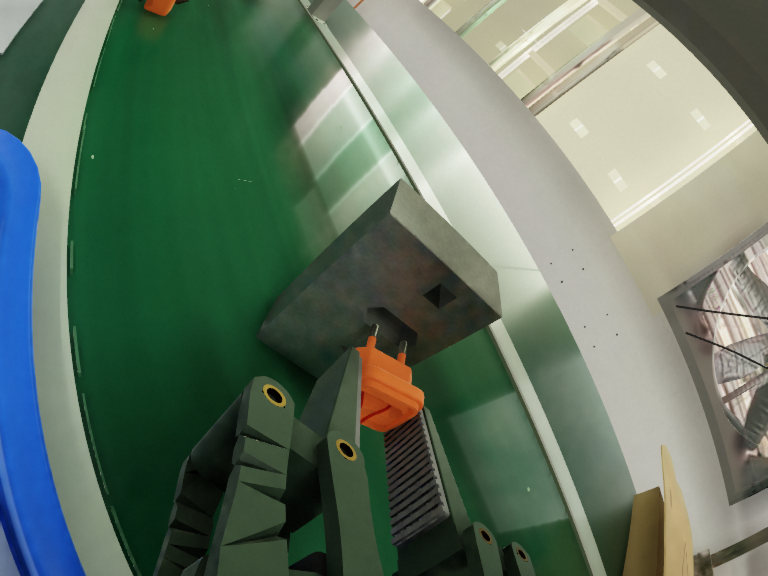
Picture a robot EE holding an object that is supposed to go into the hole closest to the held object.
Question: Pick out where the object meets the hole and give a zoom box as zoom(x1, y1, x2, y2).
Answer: zoom(290, 290, 490, 490)
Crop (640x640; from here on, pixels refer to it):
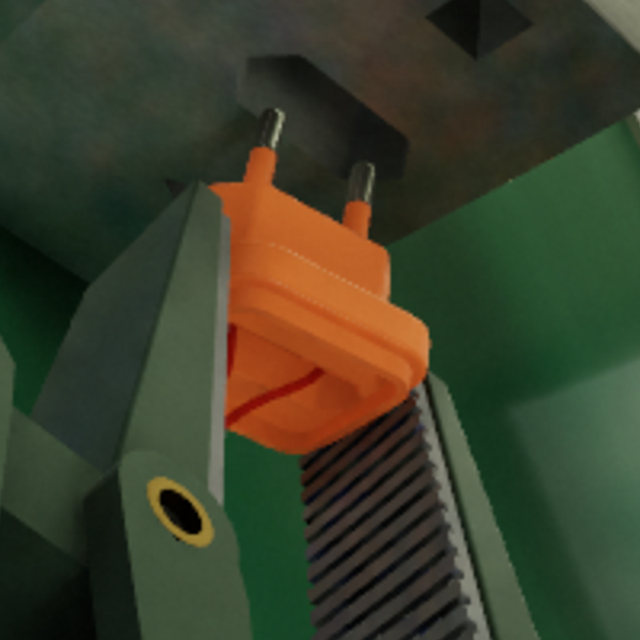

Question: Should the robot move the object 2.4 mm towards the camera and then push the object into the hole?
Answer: Yes. It's already straight, so go ahead.
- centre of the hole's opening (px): (323, 121)
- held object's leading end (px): (319, 141)
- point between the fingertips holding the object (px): (269, 352)
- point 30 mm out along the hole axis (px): (291, 273)
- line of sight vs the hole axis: 47°
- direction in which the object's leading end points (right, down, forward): [0.15, -0.62, 0.77]
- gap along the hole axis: 2.1 mm
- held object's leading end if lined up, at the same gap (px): (321, 130)
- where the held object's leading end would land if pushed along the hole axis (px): (321, 131)
